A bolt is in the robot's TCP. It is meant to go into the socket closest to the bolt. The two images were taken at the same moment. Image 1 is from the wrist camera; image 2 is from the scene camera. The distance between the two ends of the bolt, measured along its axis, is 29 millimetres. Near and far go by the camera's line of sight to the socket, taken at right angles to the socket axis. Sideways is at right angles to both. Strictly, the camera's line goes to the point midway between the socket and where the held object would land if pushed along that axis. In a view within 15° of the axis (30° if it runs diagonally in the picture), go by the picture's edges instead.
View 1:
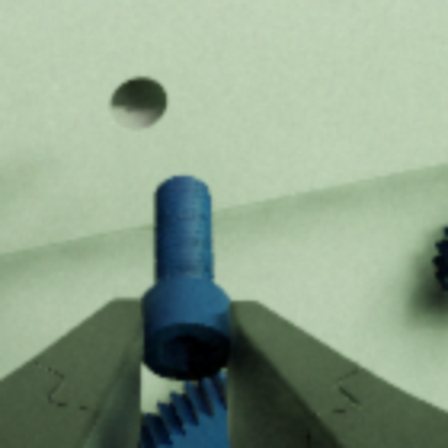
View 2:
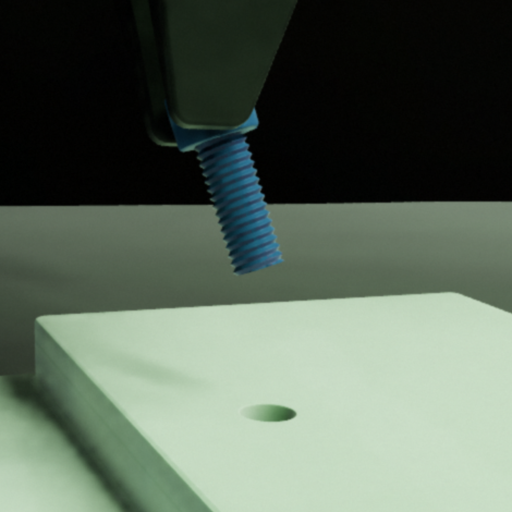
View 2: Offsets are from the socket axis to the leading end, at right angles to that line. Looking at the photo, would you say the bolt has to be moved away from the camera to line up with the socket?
Yes

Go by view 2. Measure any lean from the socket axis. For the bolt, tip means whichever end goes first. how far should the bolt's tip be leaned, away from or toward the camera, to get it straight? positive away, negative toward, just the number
+8°

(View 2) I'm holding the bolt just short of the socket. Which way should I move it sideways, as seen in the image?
Right.

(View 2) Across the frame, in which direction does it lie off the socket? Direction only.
left

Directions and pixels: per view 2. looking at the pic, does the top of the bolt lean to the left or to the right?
left
